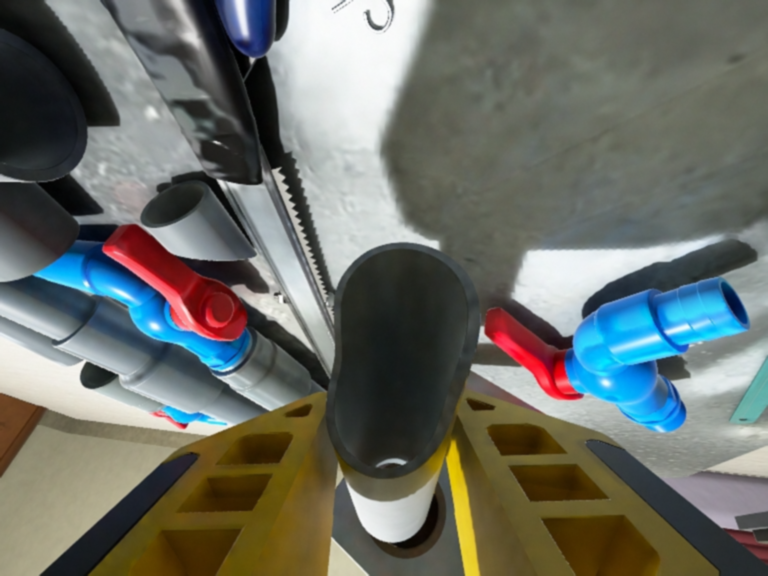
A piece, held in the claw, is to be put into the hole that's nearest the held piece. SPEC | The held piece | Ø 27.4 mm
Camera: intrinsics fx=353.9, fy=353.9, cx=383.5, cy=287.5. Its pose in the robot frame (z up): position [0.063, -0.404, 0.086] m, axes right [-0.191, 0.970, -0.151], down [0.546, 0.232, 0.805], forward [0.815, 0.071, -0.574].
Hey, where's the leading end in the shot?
(392, 497)
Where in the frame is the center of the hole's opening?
(404, 506)
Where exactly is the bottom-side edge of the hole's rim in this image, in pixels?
(405, 548)
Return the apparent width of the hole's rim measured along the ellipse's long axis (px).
79 px
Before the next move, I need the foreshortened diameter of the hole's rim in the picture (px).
67 px
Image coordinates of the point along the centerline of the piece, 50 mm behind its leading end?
(390, 449)
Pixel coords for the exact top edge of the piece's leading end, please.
(391, 458)
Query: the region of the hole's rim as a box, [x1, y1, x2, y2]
[371, 469, 438, 548]
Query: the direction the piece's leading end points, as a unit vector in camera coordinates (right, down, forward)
[0.02, 0.69, 0.73]
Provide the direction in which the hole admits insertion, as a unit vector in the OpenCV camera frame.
[0.14, 0.59, 0.79]
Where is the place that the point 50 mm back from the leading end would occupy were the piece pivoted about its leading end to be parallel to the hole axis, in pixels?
(369, 473)
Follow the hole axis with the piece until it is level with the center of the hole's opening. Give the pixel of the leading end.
(398, 503)
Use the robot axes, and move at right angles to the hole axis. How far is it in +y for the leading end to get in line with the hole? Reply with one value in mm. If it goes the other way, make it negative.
2.5
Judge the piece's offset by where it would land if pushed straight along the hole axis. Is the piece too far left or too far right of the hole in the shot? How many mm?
Left, 2.5 mm
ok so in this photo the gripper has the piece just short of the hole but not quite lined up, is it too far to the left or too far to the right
too far to the left
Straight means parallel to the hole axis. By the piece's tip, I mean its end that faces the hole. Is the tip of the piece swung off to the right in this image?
No.
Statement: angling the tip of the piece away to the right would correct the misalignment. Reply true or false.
true
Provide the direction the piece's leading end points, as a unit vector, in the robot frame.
[0.96, 0.23, 0.13]
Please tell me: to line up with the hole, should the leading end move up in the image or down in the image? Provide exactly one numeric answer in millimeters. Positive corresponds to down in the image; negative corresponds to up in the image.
1.1
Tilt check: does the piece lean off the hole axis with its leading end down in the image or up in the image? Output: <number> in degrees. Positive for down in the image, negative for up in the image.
7
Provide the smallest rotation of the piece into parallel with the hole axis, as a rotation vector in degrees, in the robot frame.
[-2, 7, 5]
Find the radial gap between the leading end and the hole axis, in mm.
2.7 mm
